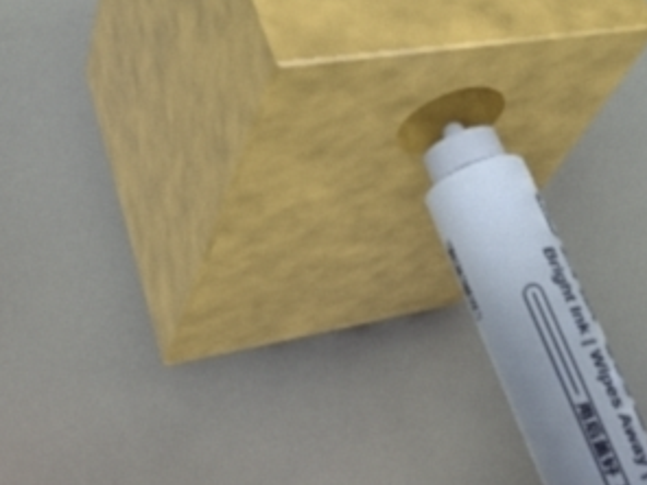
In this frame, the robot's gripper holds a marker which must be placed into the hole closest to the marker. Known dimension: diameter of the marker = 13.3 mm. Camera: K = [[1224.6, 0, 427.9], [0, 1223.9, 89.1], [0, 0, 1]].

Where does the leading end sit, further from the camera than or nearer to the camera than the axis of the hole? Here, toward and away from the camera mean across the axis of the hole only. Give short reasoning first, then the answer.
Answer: Leading end at x=449, y=123, hole at x=450, y=121
Gap along the axis ≈ 2.4 mm
Pushed straight in, it lands at x=443, y=108
Its miss has a component of 14.9 px nearer to the camera
Scale that way ≈ 3.55 px/mm
Offset = 14.9 / 3.55 = 4.2 mm
Answer: nearer

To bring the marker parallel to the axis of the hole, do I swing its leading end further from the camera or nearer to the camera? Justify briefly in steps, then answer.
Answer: Leading end at x=449, y=123
30 mm back along its center line: x=544, y=341
If it were straight, that would be at x=542, y=334
The difference has a component of 9.1 px further from the camera
At about 2.47 px/mm, that's 9.1 / 2.47 = 3.7 mm
Its rear end leans asin(3.7 / 30) = 7° that way, so its leading end points nearer to the camera
Answer: further
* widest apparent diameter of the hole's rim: 116 px
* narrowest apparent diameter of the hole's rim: 53 px
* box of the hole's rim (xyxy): [396, 87, 504, 154]
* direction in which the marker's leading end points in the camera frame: [-0.37, -0.85, 0.37]
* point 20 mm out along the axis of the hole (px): x=508, y=253
